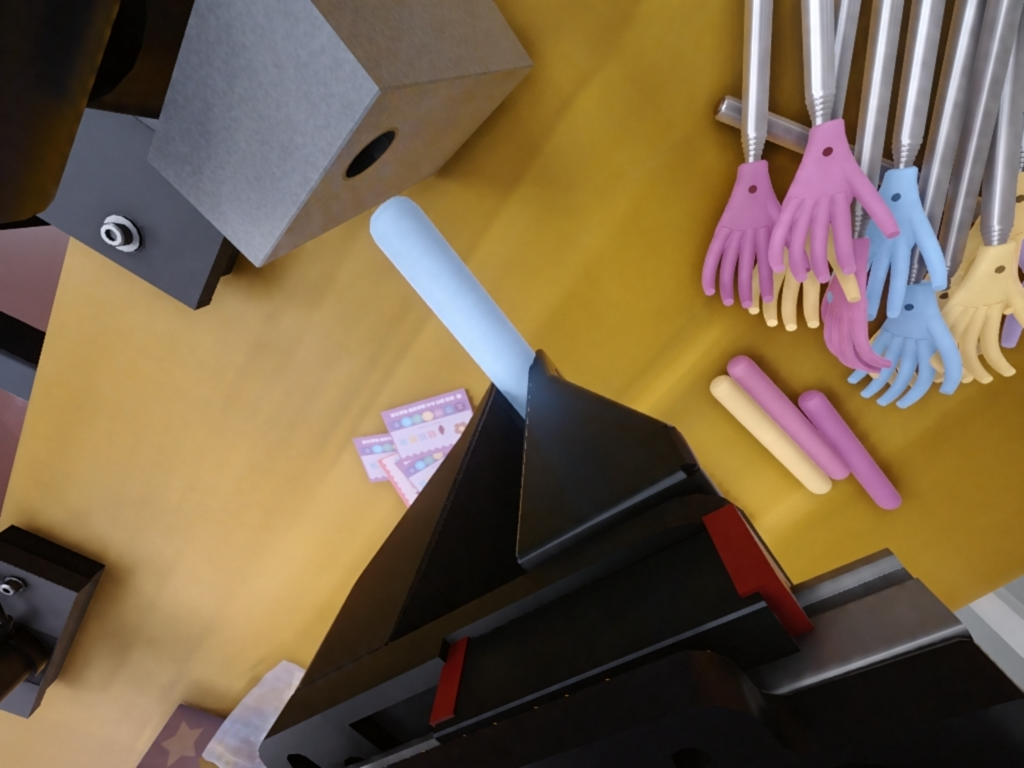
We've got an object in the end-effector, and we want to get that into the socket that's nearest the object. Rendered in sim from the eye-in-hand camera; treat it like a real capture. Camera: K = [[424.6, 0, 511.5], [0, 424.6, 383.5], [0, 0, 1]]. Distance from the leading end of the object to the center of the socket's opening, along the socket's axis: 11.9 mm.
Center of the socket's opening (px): [370, 154]
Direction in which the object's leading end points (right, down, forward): [-0.62, -0.74, -0.26]
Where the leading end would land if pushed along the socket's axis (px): [344, 161]
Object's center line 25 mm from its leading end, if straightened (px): [453, 288]

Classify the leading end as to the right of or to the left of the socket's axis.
Left

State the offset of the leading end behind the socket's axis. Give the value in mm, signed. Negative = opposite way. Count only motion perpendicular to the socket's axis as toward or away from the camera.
-11

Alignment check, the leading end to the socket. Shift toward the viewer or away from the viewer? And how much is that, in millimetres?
Away, 11 mm

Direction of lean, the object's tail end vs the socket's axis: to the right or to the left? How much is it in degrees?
Left, 1°
